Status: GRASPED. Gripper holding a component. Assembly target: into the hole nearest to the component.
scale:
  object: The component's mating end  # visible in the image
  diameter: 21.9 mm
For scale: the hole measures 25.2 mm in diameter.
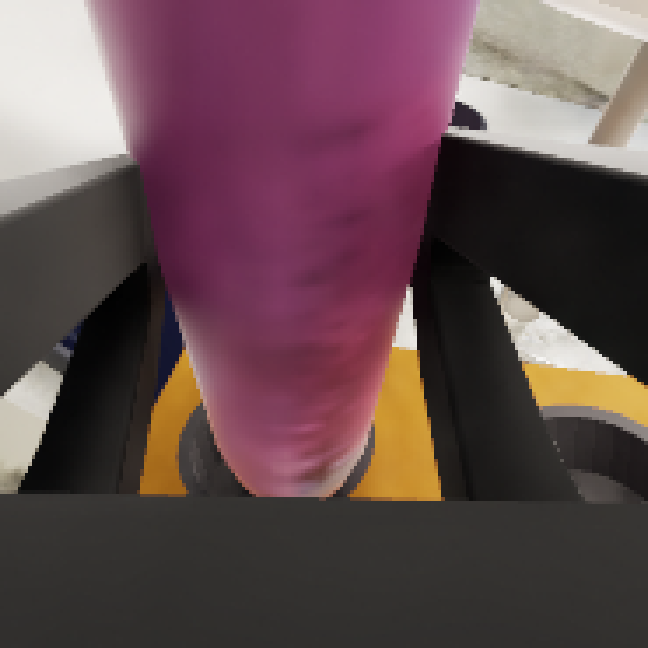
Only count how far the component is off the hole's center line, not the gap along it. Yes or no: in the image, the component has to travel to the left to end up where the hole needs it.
Yes
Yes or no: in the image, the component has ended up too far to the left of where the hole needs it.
No
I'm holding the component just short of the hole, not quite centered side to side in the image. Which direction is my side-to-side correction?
Leftward.
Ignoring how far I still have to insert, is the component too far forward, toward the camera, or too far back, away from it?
It's too far forward.
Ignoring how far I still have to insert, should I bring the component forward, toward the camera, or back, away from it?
I should bring it back.
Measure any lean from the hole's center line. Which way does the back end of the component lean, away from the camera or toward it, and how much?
Toward the camera, 6 degrees.
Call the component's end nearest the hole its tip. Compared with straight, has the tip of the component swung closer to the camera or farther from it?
farther
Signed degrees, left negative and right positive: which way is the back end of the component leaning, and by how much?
+7°
